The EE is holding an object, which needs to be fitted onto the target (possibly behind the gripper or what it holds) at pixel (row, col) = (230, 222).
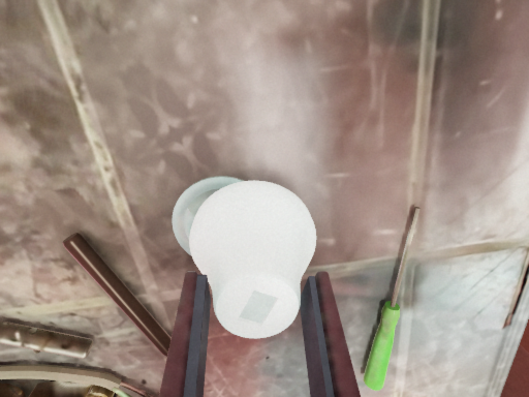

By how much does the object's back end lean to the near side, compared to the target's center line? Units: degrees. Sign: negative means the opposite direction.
-1
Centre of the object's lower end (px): (253, 235)
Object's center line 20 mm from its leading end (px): (254, 260)
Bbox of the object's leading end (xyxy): [192, 179, 311, 282]
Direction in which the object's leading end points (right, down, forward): [-0.07, -0.42, 0.91]
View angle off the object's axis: 32 deg
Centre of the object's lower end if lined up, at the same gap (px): (222, 232)
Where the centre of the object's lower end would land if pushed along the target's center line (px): (253, 232)
